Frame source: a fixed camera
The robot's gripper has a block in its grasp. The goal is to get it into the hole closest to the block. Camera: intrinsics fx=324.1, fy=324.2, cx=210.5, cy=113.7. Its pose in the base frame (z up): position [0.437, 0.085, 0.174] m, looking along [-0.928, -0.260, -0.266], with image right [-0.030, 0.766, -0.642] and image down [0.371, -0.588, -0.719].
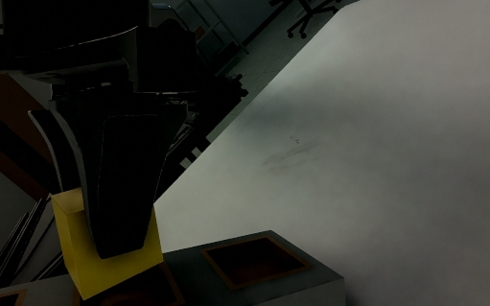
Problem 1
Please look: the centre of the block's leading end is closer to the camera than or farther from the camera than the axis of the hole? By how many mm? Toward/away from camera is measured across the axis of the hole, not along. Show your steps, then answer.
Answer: Leading end at (112,263), hole at (125,289)
Gap along the axis ≈ 13.2 mm
Pushed straight in, it lands at (114,288)
Its miss has a component of 3.4 px farther from the camera
Scale that way ≈ 1.0 px/mm
Offset = 3.4 / 1.0 = 3.4 mm
So: farther, 3.4 mm

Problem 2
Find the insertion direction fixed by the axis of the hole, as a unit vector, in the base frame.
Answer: [0.34, -0.55, -0.76]

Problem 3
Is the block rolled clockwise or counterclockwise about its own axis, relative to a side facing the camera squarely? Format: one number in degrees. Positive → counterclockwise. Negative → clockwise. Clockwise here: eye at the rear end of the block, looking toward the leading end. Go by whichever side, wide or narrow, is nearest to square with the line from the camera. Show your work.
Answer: Across its leading end, its midline runs from (73,281) to (147,247)
Square to the camera, that would run from (72,277) to (150,251)
So it's rolled about 13° counterclockwise
So: +13

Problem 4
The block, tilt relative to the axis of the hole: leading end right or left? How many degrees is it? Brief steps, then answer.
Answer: Leading end at (112,263)
10 mm back along its center line: (109,245)
If it were straight, that would be at (111,245)
The difference has a component of 2.2 px left
At about 2.01 px/mm, that's 2.2 / 2.01 = 1.1 mm
Its rear end leans asin(1.1 / 10) = 6° that way, so its leading end points right
So: right, 6°

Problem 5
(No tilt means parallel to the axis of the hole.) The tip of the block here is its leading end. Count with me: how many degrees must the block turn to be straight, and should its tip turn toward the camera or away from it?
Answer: 3 degrees, toward the camera.

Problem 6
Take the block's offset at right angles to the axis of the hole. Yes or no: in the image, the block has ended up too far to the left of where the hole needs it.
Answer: Yes

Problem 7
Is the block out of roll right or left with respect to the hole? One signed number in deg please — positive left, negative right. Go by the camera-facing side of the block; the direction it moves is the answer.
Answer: -14

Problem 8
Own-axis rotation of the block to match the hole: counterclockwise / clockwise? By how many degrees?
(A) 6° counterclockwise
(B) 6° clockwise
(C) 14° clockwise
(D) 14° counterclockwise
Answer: C

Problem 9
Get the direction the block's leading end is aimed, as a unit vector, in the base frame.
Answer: [0.25, -0.50, -0.83]

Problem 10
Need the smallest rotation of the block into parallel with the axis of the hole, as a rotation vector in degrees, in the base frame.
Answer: [-4, -5, 2]
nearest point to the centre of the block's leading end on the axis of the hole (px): (123,264)
